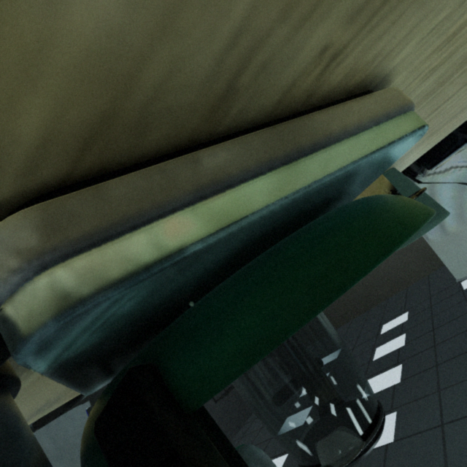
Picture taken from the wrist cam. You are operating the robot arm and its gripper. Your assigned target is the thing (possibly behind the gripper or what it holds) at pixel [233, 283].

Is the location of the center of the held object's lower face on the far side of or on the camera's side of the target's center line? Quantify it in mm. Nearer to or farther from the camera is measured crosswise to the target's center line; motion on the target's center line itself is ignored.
Unclear from this view: somewhere between 10.0 mm to the far side and 28.0 mm to the far side. I'd look again from closer, or from another side.
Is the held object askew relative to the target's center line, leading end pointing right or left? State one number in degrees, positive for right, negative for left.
-1
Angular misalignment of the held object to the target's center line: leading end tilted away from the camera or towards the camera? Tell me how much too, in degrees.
away, 3 degrees
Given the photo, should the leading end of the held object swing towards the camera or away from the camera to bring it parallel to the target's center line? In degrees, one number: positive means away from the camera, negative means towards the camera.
-3
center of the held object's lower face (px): [243, 299]
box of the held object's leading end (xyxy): [99, 197, 361, 397]
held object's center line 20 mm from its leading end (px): [266, 331]
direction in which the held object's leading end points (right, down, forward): [-0.59, -0.75, 0.29]
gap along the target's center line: 6.9 mm
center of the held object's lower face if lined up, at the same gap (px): [242, 296]
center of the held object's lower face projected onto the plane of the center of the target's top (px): [235, 288]
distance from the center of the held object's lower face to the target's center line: 24.8 mm
